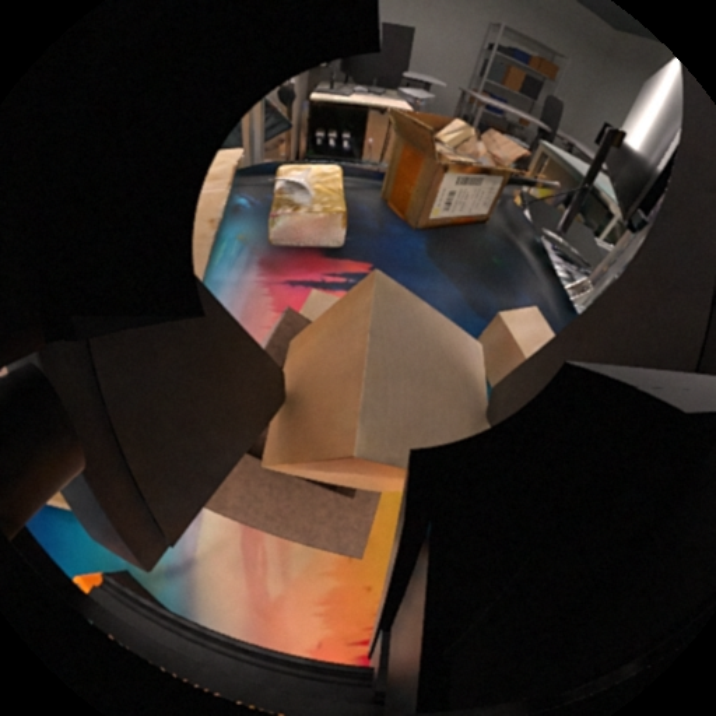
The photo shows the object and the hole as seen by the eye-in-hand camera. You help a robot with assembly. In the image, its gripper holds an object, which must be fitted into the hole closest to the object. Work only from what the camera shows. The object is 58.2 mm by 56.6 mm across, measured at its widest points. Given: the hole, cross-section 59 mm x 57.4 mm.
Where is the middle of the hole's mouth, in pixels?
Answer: (321, 423)
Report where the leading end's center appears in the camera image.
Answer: (334, 419)
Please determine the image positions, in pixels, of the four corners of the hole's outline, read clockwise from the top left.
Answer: (292, 345), (382, 400), (353, 499), (242, 451)
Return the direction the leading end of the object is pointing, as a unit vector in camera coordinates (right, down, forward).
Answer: [-0.60, 0.34, 0.72]
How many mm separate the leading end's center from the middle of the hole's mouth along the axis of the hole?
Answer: 12 mm
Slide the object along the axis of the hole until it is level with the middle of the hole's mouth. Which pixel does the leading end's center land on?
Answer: (322, 423)
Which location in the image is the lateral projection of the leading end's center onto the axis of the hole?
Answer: (334, 419)
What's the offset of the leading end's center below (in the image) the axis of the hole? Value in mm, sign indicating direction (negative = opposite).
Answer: 0
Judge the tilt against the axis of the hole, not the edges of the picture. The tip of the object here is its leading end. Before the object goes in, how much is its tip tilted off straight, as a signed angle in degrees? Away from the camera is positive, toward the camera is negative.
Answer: -4°
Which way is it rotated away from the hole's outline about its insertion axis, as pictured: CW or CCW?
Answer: CCW
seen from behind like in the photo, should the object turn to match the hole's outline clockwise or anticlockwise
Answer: clockwise
